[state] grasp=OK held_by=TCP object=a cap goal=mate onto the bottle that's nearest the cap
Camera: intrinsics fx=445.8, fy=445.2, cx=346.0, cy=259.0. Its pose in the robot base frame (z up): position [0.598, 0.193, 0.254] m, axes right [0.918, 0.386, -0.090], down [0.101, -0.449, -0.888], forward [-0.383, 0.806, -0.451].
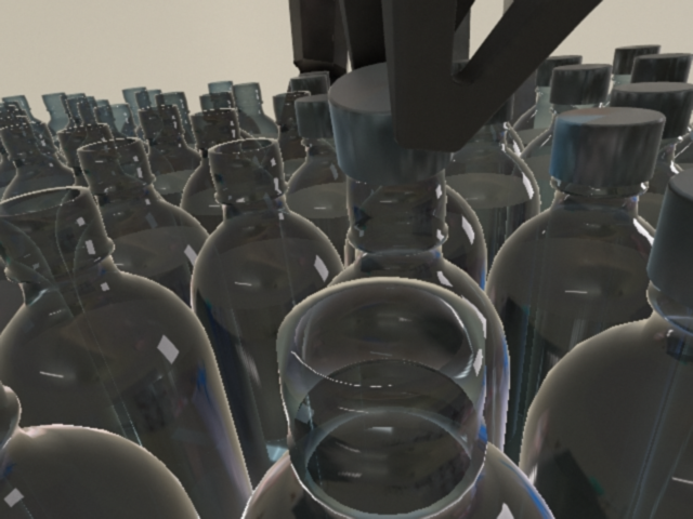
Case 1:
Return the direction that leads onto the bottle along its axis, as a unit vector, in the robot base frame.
[0.00, 0.00, -1.00]
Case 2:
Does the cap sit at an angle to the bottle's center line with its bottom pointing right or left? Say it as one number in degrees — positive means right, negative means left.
1
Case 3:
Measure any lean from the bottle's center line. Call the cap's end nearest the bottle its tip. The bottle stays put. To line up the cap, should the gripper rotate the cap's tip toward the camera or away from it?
Rotate the tip 16° toward the camera.
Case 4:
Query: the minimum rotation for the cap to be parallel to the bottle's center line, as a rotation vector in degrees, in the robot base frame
[-15, -4, 0]
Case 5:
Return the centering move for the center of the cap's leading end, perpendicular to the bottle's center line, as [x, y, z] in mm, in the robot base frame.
[-0.3, 0.4, 0.0]
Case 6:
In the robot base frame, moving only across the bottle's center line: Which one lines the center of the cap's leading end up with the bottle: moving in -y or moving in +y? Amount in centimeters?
0.04 cm +y
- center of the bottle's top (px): [394, 171]
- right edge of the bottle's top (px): [445, 167]
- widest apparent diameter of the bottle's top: 100 px
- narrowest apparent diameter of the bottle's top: 28 px
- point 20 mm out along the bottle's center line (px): [391, 85]
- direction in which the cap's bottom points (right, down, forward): [0.13, 0.73, 0.67]
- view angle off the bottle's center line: 74°
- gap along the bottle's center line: 0.46 cm
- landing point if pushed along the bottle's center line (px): [395, 171]
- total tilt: 16°
